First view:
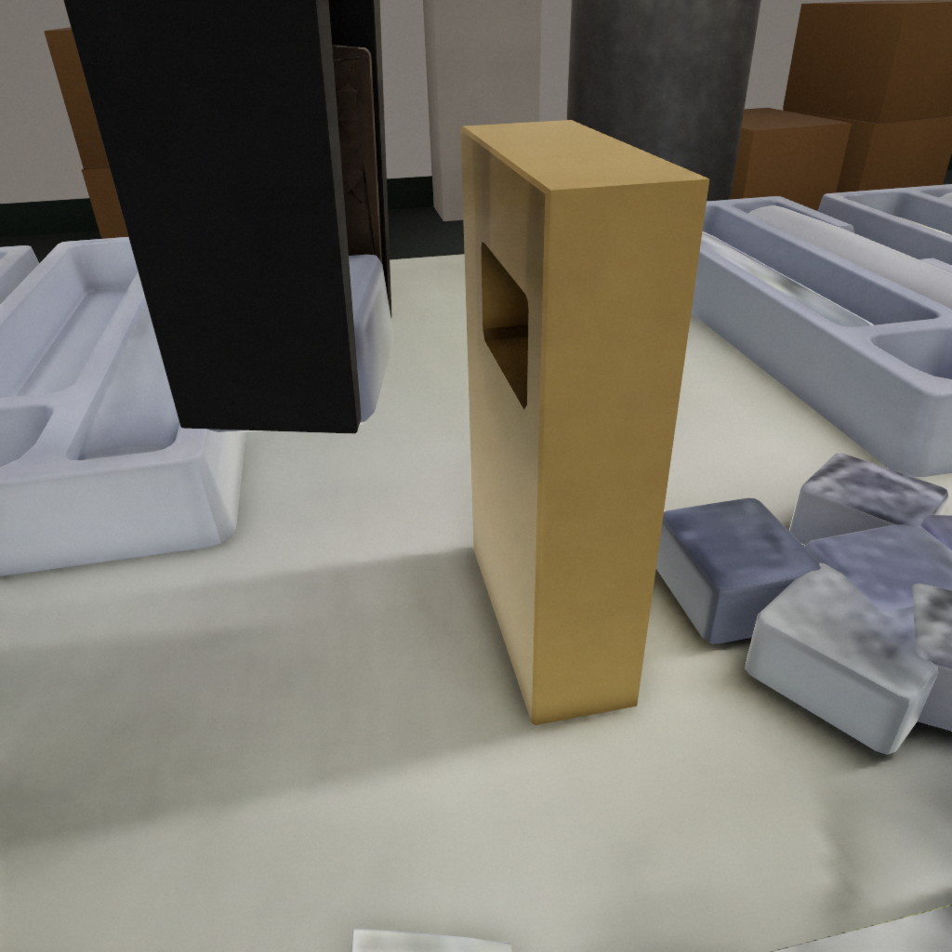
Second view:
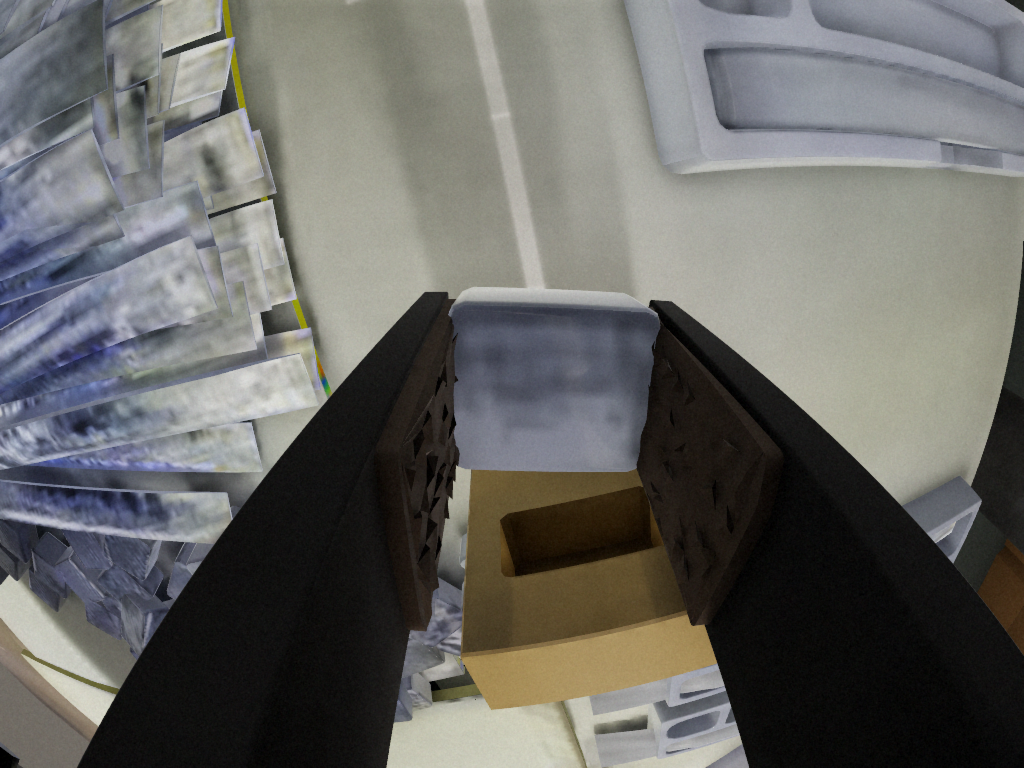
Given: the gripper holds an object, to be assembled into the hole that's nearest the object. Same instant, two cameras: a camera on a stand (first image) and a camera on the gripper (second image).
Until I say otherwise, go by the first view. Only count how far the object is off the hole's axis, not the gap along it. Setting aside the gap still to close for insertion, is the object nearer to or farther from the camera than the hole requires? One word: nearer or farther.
nearer
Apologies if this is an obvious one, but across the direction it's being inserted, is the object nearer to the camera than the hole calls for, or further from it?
nearer
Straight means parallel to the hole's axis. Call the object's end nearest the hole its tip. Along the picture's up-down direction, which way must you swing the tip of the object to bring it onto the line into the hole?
Upward
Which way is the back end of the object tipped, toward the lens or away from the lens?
Away from the lens
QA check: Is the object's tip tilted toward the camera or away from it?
The tip is tilted 14.0° toward the camera.
